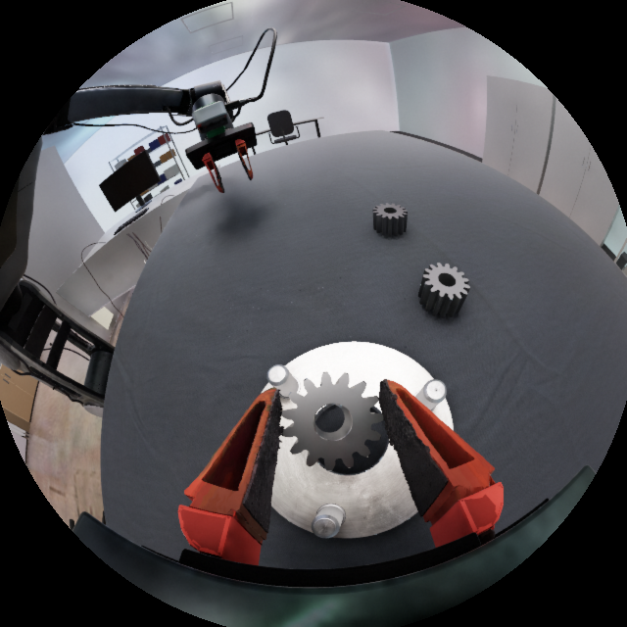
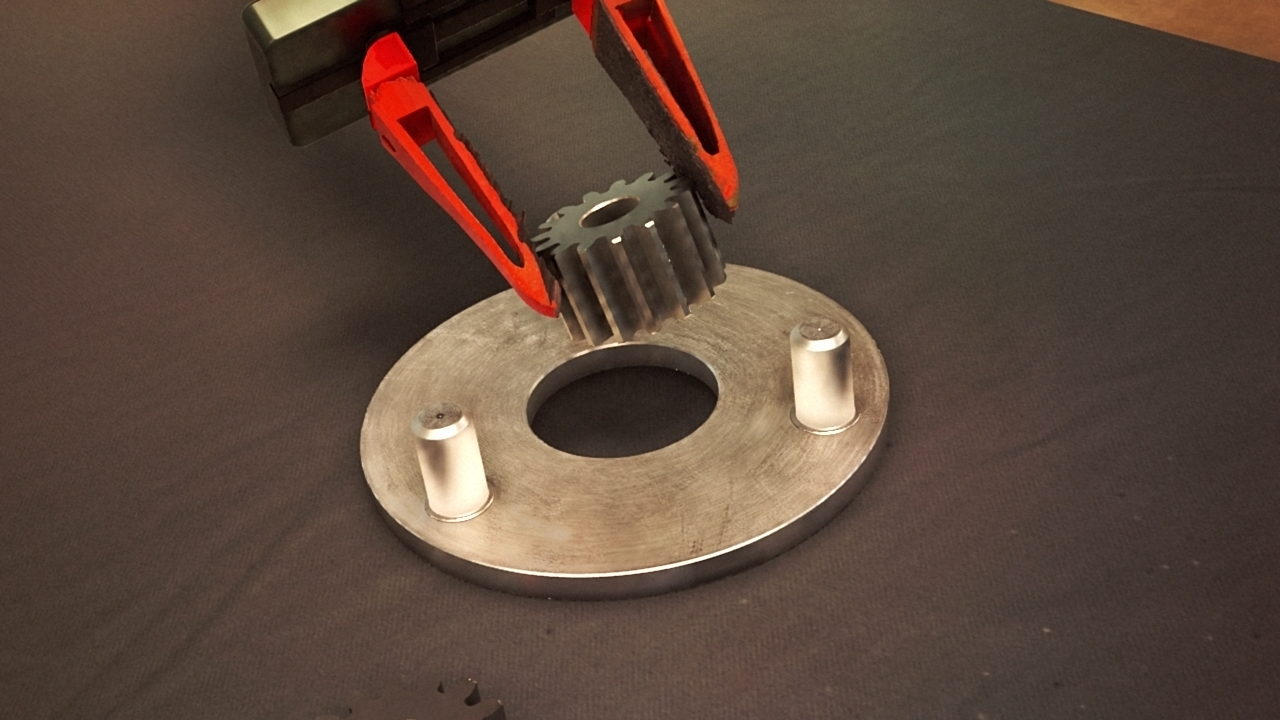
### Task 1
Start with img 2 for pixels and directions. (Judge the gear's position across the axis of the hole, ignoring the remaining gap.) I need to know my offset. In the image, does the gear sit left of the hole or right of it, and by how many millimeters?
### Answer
Right of it, 10.0 mm
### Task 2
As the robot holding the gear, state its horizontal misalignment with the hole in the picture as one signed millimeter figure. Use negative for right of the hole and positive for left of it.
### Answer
-10.0 mm
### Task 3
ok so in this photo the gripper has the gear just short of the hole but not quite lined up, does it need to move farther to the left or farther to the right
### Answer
farther to the left
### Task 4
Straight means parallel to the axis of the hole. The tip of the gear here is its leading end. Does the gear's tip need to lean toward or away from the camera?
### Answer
It needs to lean away from the camera.
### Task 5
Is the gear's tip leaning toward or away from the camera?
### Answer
It's leaning toward the camera.
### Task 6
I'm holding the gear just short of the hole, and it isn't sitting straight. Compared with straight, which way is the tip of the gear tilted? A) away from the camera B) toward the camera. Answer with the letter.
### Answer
B
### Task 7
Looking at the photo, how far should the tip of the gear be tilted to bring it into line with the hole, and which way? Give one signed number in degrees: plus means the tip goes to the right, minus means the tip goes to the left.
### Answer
-14°
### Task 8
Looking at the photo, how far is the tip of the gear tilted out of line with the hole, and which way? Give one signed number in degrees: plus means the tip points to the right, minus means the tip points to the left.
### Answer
14°
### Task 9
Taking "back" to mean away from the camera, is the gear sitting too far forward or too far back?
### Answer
too far forward
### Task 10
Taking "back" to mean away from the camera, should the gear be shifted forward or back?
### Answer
back
